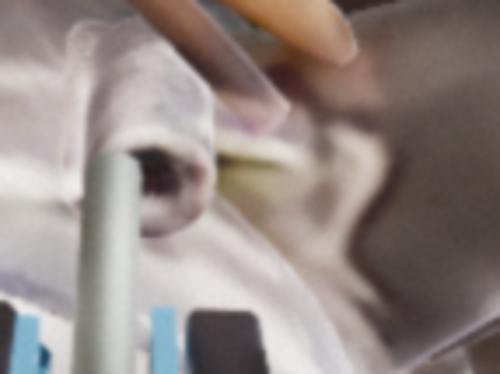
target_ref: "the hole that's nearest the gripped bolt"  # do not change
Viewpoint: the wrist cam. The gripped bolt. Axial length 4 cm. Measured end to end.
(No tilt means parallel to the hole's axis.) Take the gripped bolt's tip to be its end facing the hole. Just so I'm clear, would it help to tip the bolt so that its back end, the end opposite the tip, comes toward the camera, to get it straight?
Yes

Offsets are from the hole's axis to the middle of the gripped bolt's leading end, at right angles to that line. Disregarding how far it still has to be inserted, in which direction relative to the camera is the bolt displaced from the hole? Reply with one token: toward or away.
toward

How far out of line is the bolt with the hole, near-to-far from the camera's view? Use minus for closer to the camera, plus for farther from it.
-7 mm
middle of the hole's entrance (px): (147,186)
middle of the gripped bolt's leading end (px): (113,169)
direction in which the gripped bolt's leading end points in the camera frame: [0.04, -0.58, 0.81]
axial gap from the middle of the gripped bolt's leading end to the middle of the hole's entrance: 7 mm
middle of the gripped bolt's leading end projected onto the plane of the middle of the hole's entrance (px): (115,132)
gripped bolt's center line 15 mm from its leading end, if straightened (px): (107,257)
